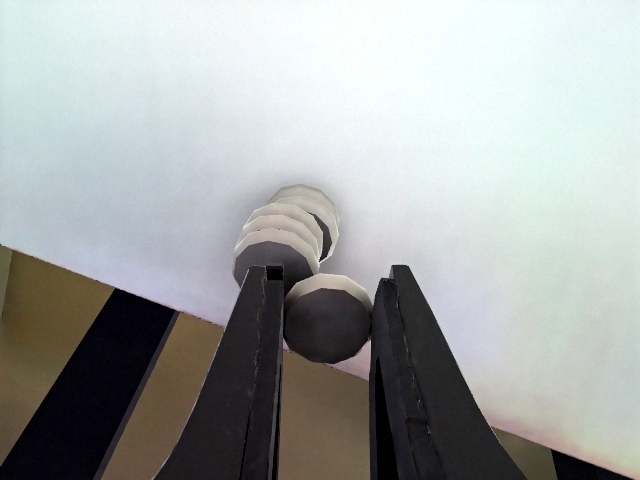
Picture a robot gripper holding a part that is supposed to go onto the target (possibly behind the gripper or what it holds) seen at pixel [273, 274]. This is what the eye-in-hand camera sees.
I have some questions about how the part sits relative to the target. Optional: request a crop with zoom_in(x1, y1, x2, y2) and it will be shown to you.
zoom_in(210, 160, 510, 460)
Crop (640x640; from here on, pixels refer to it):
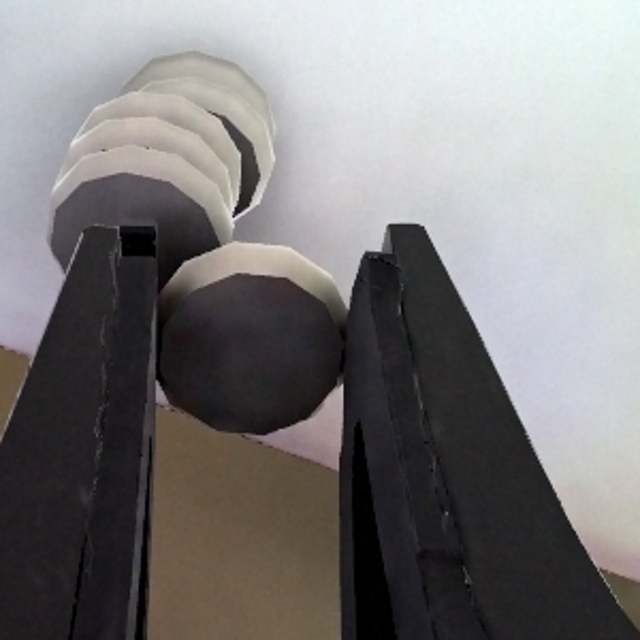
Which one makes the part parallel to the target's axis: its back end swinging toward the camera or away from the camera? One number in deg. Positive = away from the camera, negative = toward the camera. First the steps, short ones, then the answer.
Leading end at (249,328)
10 mm back along its center line: (253,392)
If it were straight, that would be at (235,413)
The difference has a component of 22.0 px toward the camera
At about 10.13 px/mm, that's 22.0 / 10.13 = 2.2 mm
Its back end leans asin(2.2 / 10) = 13° that way, so its leading end points away from the camera
So: 13
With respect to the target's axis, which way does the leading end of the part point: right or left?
left
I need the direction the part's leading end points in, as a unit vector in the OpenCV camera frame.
[-0.02, -0.36, 0.93]
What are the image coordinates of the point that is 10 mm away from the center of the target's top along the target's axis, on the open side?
(112,318)
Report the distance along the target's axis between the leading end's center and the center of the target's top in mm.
8.0 mm
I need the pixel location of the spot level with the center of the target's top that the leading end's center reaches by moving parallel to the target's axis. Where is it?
(259,268)
